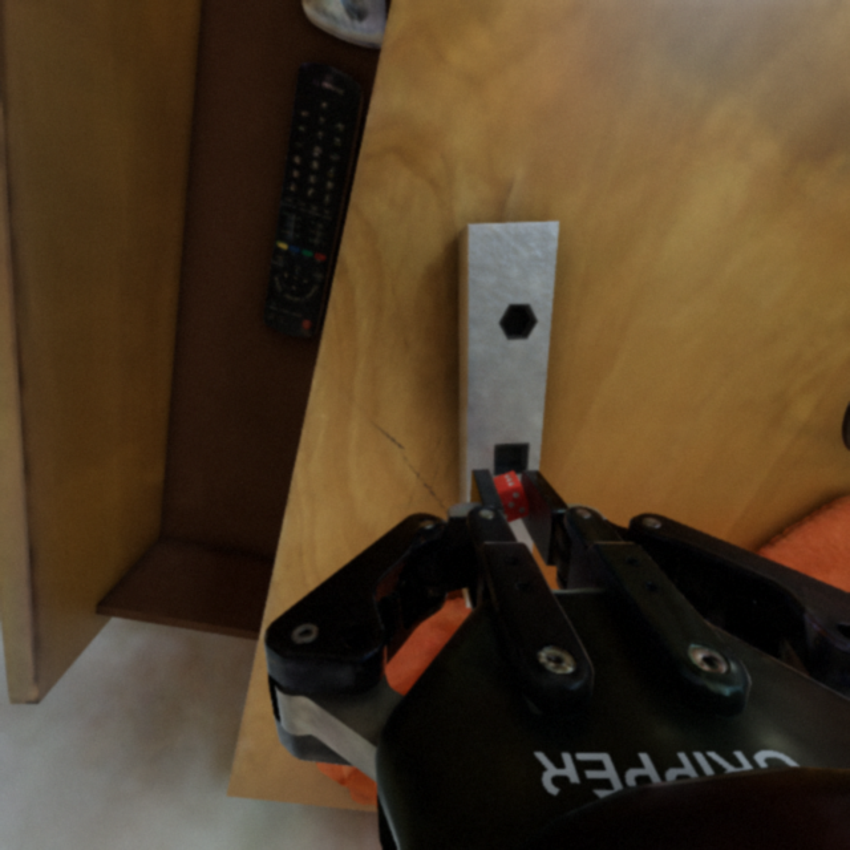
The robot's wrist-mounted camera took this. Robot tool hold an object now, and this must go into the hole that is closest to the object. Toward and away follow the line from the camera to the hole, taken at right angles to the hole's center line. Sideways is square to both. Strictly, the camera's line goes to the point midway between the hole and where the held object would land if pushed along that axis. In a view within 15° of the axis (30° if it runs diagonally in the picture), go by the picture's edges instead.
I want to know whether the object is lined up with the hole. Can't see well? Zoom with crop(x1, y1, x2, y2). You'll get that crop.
crop(420, 410, 560, 550)
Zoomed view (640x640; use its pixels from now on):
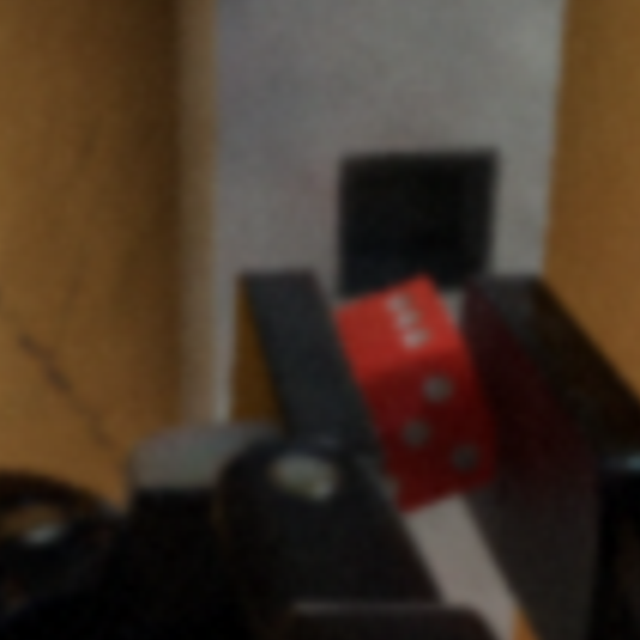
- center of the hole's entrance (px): (416, 225)
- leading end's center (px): (381, 364)
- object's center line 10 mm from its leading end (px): (402, 414)
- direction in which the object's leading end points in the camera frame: [0.00, -0.29, 0.96]
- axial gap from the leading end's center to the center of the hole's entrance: 20.2 mm
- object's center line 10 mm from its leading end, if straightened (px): (408, 422)
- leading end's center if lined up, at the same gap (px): (472, 321)
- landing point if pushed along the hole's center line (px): (334, 264)
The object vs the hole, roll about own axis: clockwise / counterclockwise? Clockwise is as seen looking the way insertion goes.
counterclockwise
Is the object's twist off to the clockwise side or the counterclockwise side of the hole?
counterclockwise
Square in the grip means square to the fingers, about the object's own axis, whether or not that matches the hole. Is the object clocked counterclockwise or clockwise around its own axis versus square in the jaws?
counterclockwise
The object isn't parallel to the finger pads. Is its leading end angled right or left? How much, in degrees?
right, 1 degree
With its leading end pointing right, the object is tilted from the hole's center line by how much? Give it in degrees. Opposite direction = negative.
1
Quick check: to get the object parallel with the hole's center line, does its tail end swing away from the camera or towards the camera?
away
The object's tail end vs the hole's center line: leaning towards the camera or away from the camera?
towards
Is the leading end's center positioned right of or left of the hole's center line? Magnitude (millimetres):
left, 9.5 mm
